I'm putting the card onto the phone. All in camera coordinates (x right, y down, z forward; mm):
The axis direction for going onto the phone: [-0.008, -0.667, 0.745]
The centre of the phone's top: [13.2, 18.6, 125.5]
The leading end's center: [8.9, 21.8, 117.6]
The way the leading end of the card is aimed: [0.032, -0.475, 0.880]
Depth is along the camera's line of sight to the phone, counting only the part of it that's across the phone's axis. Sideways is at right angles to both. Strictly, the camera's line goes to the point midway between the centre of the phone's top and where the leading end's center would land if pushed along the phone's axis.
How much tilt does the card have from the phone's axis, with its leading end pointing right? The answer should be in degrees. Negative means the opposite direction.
1

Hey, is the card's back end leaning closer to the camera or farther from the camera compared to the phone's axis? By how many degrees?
14 deg closer

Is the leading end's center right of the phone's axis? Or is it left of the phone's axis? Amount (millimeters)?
4 mm left

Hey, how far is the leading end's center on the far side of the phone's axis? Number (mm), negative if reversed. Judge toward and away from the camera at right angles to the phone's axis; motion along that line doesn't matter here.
-3
